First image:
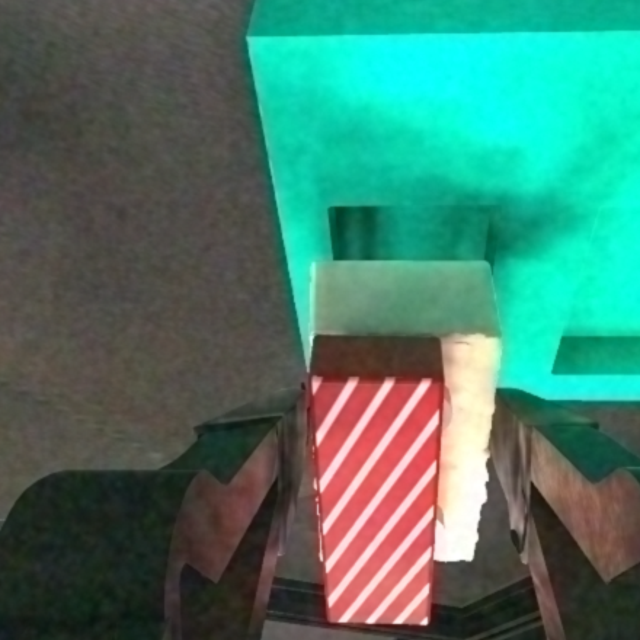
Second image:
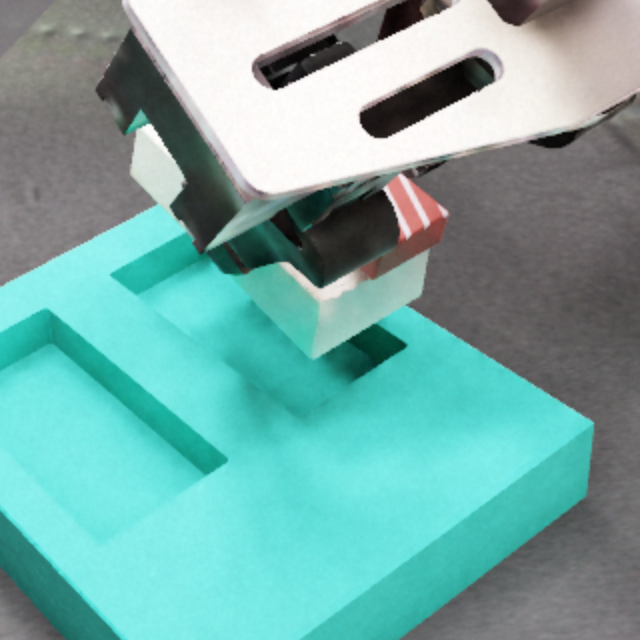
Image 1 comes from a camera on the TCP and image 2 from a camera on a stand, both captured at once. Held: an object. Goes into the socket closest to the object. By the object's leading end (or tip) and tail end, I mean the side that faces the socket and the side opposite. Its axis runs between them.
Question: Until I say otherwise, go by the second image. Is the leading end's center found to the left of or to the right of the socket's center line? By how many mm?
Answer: Right, 5.2 mm

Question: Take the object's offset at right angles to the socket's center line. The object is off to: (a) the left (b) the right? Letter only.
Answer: b

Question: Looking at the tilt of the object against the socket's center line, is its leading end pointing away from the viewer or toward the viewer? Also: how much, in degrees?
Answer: Away, 10°

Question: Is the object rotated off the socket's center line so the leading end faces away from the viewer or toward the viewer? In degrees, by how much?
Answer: Away, 10°

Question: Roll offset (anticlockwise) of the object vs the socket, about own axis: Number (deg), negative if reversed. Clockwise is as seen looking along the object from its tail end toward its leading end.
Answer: -2

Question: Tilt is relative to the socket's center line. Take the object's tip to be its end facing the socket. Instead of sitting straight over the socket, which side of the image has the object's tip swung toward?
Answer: Left

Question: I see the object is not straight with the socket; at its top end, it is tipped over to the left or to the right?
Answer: It is tipped to the right.
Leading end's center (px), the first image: [397, 379]
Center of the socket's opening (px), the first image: [412, 301]
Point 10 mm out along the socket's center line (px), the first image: [413, 336]
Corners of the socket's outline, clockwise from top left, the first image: [327, 205], [502, 204], [477, 374], [345, 374]
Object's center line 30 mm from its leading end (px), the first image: [398, 503]
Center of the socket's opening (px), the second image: [251, 307]
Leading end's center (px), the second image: [268, 236]
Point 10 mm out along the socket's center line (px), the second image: [249, 277]
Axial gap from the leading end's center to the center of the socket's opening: 22.9 mm
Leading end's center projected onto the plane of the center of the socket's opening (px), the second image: [271, 307]
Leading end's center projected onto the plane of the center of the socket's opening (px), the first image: [396, 294]
